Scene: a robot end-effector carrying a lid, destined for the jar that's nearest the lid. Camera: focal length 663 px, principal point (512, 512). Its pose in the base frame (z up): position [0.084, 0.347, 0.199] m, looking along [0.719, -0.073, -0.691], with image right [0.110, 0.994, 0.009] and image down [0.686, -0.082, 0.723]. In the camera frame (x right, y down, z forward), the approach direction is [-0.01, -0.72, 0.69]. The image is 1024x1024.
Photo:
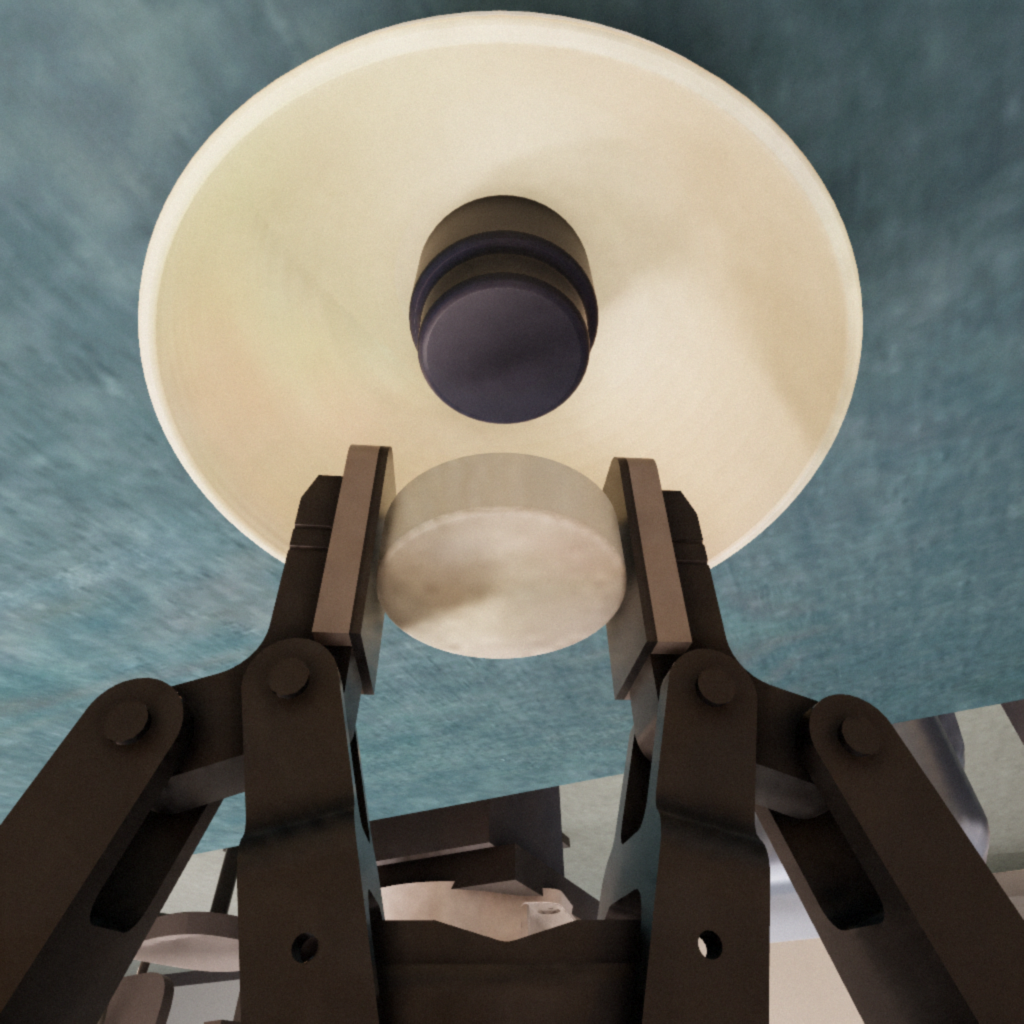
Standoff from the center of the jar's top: 36.6 mm
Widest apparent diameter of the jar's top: 172 px
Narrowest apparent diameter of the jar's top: 146 px

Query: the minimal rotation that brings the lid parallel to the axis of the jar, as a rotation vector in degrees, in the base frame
[1, -1, 0]

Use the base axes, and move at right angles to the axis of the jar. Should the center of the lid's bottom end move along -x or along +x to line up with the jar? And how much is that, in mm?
11.4 mm -x
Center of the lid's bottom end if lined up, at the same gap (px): (503, 489)

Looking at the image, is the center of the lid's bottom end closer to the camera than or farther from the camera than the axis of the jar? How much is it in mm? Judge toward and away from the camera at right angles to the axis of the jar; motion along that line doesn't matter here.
11.5 mm farther
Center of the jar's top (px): (503, 359)
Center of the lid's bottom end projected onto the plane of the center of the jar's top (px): (501, 406)

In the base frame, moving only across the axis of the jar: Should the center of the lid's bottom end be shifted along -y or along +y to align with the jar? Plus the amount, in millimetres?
1.8 mm +y

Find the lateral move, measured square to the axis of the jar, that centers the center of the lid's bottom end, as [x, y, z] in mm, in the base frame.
[-11.4, 1.8, 0.0]

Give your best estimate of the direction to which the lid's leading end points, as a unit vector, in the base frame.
[-0.02, -0.01, -1.00]
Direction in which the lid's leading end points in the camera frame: [-0.02, -0.73, 0.68]
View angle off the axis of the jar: 33°
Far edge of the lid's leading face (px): (501, 604)

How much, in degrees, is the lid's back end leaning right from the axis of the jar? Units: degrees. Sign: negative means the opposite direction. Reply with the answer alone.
1

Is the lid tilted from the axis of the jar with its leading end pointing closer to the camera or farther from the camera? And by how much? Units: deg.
1° closer

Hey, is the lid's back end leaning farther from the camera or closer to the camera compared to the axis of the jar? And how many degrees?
1° farther
